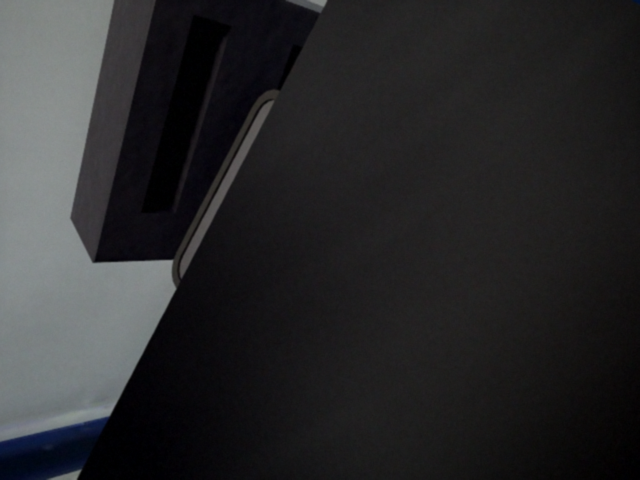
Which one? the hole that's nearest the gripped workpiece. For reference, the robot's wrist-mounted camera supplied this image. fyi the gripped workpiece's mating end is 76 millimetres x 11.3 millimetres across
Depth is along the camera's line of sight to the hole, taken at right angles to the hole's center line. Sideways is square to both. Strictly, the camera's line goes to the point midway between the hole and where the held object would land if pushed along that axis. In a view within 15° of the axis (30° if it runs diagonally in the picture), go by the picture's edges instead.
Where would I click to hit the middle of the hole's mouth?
(183, 125)
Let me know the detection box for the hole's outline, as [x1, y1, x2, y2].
[140, 14, 231, 213]
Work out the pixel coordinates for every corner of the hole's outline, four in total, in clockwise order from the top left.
(193, 14), (231, 26), (175, 213), (140, 212)
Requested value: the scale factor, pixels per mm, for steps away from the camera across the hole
2.3
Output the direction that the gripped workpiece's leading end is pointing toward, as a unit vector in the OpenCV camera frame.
[-0.60, -0.51, 0.62]
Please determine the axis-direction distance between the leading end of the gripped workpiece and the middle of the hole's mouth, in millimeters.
35.1
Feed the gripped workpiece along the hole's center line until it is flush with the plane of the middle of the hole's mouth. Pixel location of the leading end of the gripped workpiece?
(185, 141)
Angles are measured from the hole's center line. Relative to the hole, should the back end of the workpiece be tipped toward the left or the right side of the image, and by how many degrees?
Toward the left side, 4 degrees
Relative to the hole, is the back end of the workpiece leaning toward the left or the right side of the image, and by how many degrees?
Toward the right side, 4 degrees
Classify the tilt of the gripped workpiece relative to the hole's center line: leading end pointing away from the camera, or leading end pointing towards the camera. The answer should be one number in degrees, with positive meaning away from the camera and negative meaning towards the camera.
1
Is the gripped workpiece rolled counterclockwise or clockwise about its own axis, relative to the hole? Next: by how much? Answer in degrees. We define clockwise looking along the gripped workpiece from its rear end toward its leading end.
14 degrees clockwise
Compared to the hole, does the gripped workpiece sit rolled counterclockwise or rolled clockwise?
Clockwise
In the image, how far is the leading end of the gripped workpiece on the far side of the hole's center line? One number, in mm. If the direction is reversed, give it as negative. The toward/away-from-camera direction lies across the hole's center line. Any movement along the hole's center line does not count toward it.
6.0
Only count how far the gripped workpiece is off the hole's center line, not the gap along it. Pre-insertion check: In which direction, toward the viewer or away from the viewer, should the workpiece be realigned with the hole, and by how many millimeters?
Toward the viewer, 6.0 mm
